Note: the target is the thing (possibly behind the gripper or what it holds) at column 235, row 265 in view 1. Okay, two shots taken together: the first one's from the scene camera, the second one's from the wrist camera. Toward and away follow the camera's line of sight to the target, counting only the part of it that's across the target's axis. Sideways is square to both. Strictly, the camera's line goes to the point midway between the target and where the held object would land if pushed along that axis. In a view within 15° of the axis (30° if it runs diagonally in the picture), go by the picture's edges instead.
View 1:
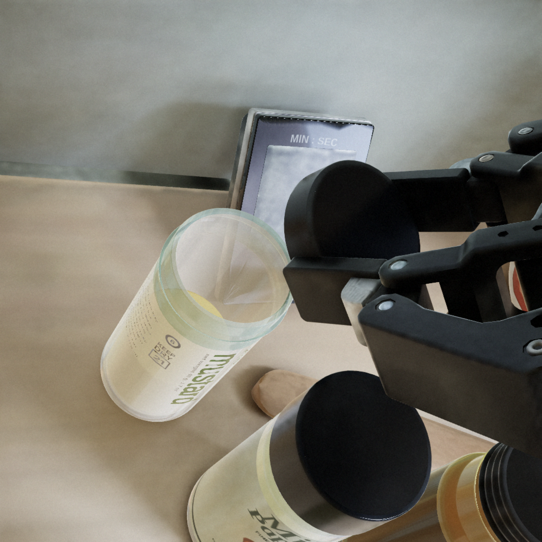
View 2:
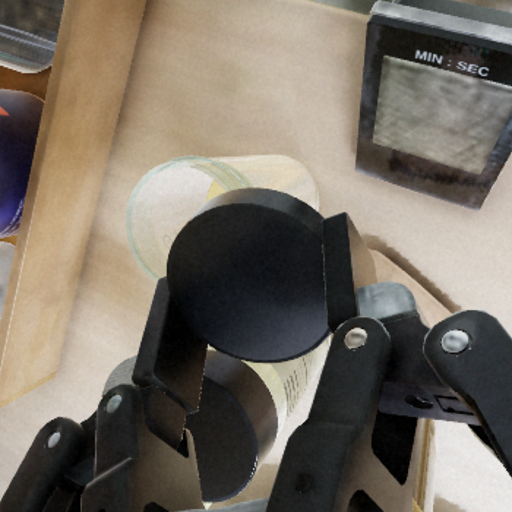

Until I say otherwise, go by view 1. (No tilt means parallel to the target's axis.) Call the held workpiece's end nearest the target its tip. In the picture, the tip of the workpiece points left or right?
left
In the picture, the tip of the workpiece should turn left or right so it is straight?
right
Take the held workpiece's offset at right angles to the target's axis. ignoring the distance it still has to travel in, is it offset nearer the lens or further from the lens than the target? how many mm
further from the lens, 28 mm
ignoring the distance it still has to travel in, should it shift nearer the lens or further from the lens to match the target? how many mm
nearer the lens, 28 mm
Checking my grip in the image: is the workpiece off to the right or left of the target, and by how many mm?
Right, 22 mm
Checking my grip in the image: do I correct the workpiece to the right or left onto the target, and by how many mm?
Left, 22 mm
